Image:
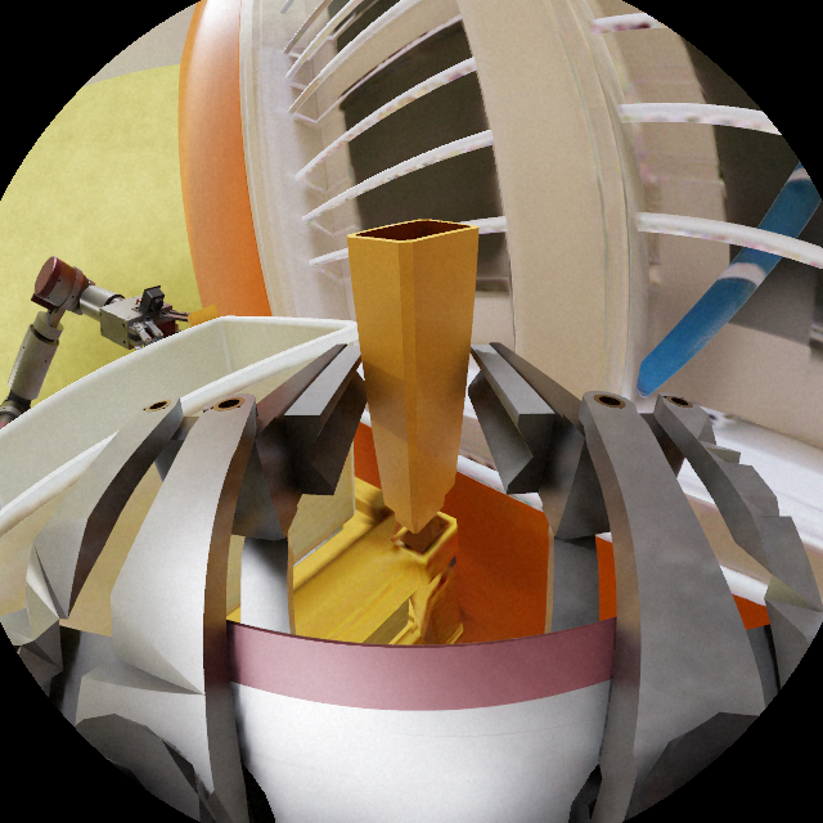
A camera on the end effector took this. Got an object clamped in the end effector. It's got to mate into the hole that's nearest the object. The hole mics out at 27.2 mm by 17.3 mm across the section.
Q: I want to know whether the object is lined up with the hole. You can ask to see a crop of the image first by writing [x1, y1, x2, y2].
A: [310, 330, 550, 570]
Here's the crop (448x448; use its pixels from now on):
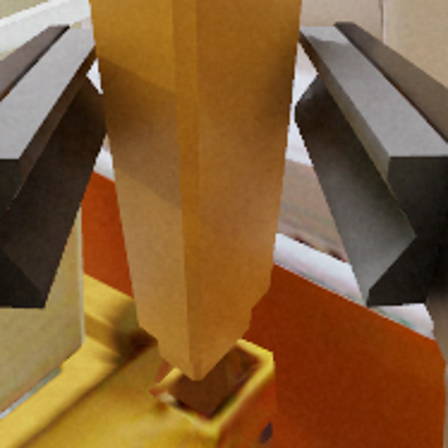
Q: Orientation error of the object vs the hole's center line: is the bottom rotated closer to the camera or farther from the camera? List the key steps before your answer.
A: If it were straight, the object would be seen about 46° from end-on
It's seen about 30° from end-on
Its top leans 46 - 30 = 16° closer to the camera, so its bottom points farther from the camera
Answer: Farther
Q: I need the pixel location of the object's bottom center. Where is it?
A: (205, 338)
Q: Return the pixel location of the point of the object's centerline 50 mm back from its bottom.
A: (204, 230)
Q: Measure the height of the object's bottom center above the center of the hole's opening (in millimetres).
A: 16.3 mm
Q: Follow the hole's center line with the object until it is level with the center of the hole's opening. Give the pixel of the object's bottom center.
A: (211, 374)
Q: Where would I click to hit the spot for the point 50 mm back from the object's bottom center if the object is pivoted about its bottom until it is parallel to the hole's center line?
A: (180, 195)
